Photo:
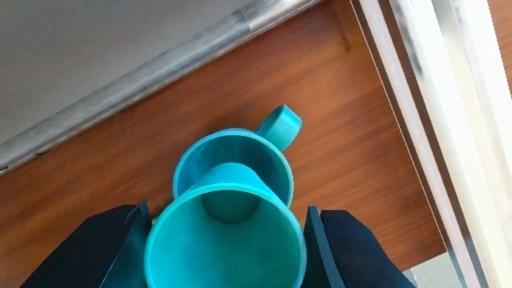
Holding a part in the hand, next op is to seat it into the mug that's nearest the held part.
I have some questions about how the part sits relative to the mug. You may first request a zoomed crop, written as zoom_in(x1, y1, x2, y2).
zoom_in(140, 58, 370, 288)
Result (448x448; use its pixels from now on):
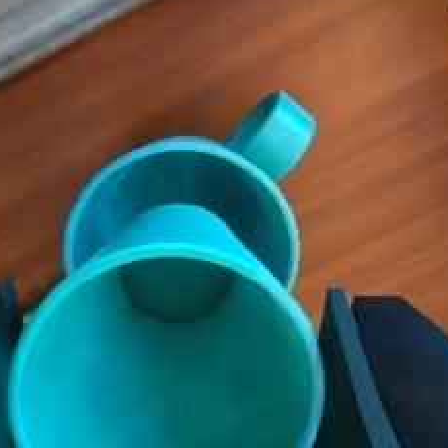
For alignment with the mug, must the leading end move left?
No
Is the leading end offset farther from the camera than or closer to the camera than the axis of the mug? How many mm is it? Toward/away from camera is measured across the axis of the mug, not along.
Closer, 0.5 mm
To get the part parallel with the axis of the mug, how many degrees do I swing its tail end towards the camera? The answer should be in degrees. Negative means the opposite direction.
-7
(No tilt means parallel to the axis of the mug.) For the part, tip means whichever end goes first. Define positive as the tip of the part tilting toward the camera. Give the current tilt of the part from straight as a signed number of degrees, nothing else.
-7
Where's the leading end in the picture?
(177, 264)
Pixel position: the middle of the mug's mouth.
(182, 258)
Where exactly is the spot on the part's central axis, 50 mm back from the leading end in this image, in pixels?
(170, 386)
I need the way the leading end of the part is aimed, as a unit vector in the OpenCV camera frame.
[-0.08, -0.14, 0.99]
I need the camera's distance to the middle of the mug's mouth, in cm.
12.4 cm
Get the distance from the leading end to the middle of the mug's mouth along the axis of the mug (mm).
4.6 mm
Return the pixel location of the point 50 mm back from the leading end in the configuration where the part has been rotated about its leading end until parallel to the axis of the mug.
(163, 423)
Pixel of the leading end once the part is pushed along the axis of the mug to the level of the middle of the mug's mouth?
(178, 256)
